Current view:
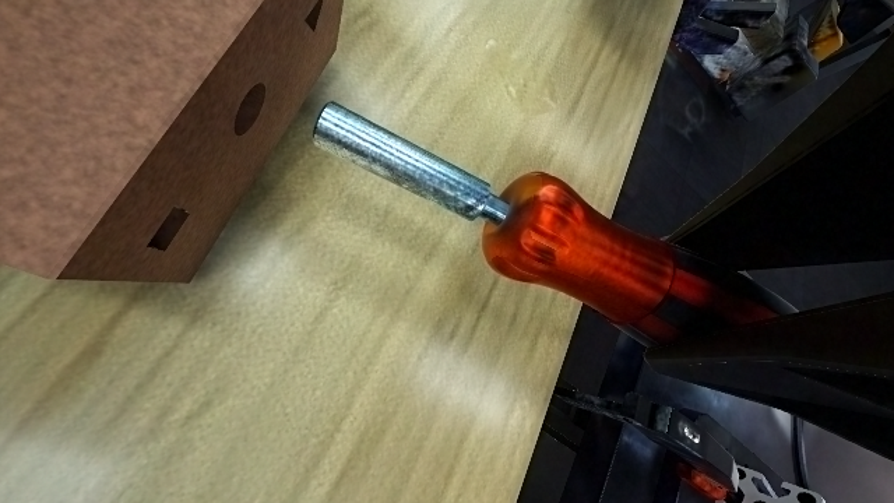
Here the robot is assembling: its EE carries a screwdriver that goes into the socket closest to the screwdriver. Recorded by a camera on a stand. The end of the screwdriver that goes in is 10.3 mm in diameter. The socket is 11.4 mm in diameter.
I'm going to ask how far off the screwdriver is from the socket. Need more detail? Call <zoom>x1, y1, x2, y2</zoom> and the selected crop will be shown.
<zoom>170, 0, 500, 330</zoom>
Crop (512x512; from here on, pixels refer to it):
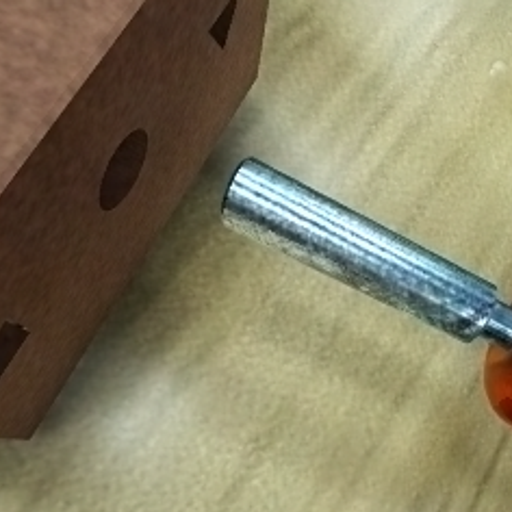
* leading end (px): (235, 190)
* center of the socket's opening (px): (124, 170)
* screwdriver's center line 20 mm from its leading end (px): (364, 256)
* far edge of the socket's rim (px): (137, 176)
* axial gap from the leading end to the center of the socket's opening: 11.8 mm
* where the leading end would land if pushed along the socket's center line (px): (150, 139)
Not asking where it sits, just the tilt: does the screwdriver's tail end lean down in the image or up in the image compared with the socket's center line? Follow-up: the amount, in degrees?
4° up
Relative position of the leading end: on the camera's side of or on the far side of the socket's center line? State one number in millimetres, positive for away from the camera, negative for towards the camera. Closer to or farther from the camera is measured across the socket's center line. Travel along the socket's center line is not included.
3.6
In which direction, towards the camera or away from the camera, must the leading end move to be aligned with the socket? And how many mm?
3.6 mm towards
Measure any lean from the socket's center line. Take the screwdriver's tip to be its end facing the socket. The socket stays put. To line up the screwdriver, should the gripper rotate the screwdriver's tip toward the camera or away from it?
Rotate the tip 5° toward the camera.
